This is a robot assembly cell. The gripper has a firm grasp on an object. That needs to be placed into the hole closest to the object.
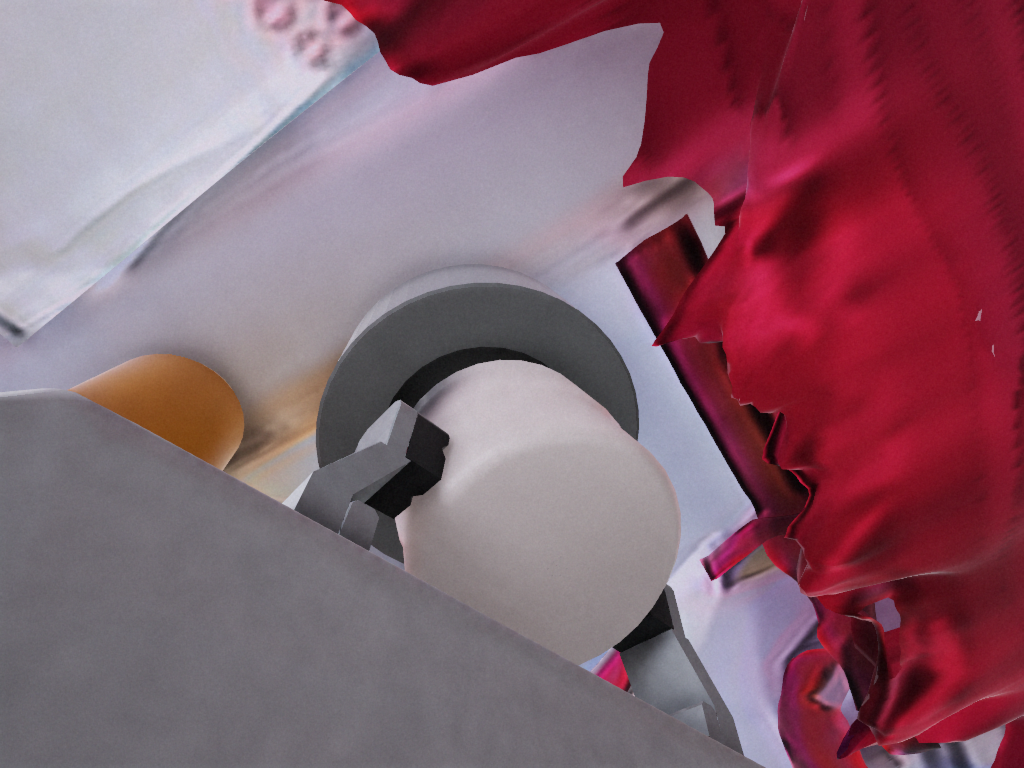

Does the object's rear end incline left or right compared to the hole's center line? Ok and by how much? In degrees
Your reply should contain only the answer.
right, 6°
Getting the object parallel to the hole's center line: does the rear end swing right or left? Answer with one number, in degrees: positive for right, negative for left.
-6
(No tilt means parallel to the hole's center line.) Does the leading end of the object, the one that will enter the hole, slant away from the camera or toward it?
away
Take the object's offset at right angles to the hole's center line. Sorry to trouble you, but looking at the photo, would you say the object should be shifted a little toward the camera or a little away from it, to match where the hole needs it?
away
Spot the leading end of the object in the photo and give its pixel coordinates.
[502, 464]
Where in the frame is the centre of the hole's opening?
[484, 445]
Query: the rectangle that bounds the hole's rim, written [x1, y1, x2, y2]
[380, 347, 582, 531]
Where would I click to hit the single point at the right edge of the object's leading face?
[602, 434]
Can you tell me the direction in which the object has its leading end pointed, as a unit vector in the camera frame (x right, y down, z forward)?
[-0.24, -0.28, 0.93]
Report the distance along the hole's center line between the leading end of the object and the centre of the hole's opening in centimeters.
1.9 cm
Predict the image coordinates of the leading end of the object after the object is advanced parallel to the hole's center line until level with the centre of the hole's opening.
[495, 439]
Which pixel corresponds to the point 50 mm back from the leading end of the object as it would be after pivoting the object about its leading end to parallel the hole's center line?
[529, 565]
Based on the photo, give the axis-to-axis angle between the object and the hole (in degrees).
6°
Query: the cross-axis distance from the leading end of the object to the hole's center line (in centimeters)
0.5 cm
